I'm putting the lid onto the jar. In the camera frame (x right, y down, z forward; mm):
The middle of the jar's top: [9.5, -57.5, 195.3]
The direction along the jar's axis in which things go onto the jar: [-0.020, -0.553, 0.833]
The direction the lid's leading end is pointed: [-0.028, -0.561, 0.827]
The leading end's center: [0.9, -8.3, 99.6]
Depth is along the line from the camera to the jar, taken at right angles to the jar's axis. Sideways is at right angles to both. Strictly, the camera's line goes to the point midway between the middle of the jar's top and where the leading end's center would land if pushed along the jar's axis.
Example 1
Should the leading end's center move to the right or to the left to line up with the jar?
Right
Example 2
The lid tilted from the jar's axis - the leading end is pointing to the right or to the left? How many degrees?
0 degrees
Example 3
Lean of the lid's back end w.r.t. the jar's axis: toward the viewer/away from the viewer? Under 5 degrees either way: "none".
none
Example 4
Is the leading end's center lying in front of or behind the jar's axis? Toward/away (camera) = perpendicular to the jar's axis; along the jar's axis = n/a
In front
